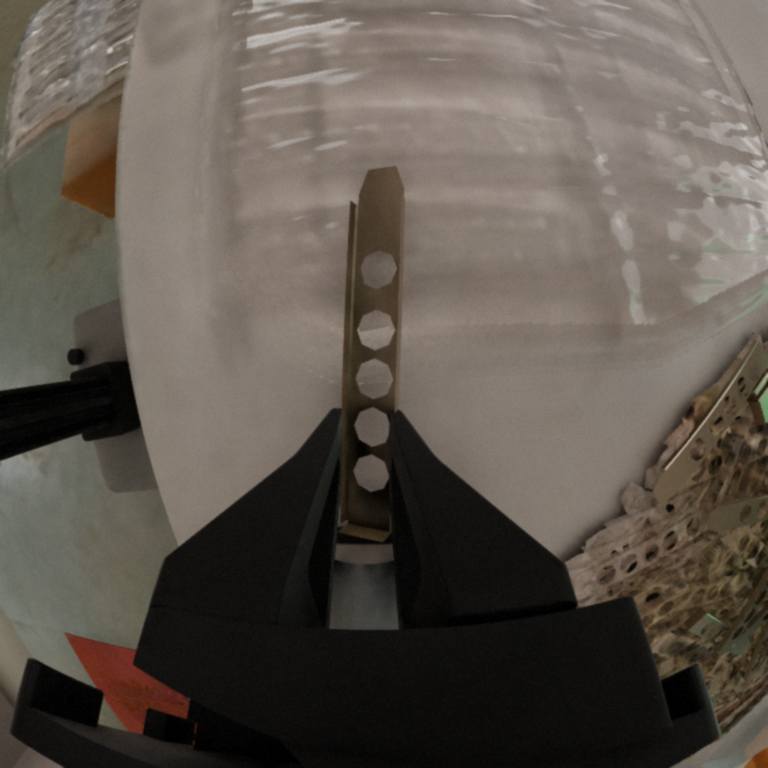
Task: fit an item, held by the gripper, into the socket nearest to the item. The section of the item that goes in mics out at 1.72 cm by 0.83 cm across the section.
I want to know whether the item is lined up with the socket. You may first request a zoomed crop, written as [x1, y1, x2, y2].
[230, 310, 480, 560]
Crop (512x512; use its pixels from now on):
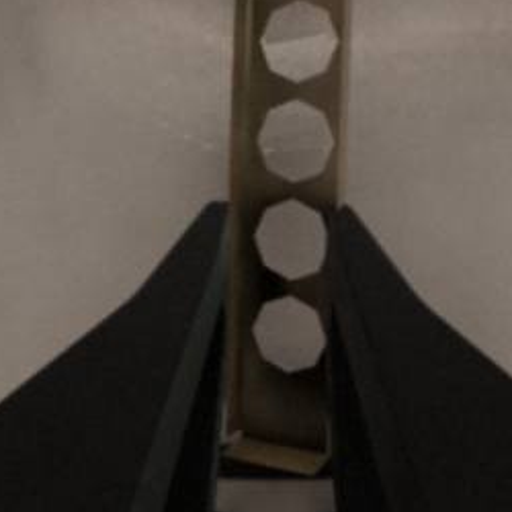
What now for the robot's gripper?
Roll the item 23.4° anticlockwise, as seen from its rear end. Then guide it straight in.
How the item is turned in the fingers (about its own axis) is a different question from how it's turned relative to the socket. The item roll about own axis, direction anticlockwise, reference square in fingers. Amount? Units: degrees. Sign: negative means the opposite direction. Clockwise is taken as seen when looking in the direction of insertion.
-23.8
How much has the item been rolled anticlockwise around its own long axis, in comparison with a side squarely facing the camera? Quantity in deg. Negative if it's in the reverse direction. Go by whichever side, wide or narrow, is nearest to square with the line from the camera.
-23.7
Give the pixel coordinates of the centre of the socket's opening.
[277, 461]
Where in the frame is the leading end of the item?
[276, 454]
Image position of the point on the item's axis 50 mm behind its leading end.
[280, 136]
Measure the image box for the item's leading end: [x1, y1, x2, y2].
[220, 436, 333, 475]
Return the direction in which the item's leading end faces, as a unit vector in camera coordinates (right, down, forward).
[-0.02, 1.00, 0.09]
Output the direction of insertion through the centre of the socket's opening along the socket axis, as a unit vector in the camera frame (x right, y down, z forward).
[-0.01, 1.00, 0.09]
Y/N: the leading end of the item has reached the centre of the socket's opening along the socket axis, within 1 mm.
yes
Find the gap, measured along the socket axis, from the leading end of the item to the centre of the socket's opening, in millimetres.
0.8 mm
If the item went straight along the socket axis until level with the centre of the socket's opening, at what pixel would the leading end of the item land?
[276, 459]
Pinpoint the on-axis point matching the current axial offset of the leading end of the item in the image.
[277, 456]
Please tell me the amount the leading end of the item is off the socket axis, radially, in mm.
0.7 mm
